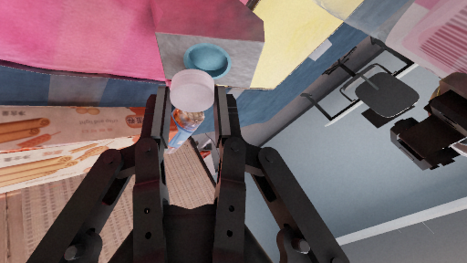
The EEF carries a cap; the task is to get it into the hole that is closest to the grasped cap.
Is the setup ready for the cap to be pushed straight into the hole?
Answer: Not yet. Swing the cap's rear end 7.3 degrees to the left and 3.5 degrees further from the camera, pivoting on its leading end. Move the cap 7.4 mm to the right and 2.7 mm nearer to the camera. Then push it straight in.

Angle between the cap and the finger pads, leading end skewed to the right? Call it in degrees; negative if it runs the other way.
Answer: +1.8

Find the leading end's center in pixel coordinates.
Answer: [192, 84]

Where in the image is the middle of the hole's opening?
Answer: [207, 63]

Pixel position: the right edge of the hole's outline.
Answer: [227, 67]

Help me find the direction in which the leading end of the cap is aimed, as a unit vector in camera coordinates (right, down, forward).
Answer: [0.01, -0.80, 0.60]

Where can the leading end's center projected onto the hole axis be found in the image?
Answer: [203, 84]

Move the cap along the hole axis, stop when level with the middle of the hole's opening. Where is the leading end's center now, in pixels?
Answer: [197, 63]
